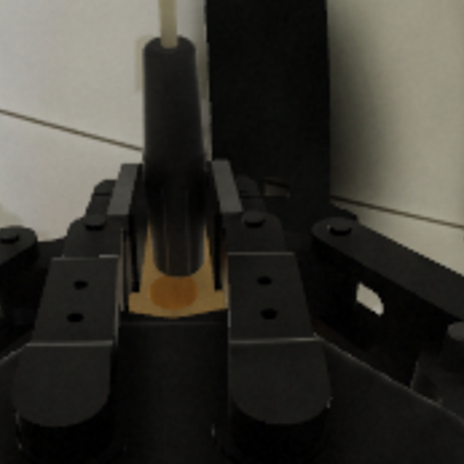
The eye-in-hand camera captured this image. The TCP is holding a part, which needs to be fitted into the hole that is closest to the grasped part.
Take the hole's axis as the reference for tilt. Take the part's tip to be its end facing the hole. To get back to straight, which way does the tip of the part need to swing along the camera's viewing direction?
Toward the camera

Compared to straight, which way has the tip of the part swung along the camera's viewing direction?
Away from the camera

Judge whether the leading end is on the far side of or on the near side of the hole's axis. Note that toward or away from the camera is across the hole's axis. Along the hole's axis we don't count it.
Near side

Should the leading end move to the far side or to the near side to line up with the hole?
Far side

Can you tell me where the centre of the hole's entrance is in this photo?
[173, 291]

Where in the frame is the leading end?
[178, 262]

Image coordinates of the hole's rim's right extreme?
[199, 290]

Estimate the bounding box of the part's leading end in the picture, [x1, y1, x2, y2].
[155, 244, 202, 280]

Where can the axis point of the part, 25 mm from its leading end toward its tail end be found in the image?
[176, 210]

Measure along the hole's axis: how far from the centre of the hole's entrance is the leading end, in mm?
21 mm

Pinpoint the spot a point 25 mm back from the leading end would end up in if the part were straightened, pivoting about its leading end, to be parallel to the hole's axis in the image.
[176, 203]

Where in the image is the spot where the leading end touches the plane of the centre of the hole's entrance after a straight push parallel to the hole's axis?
[180, 303]
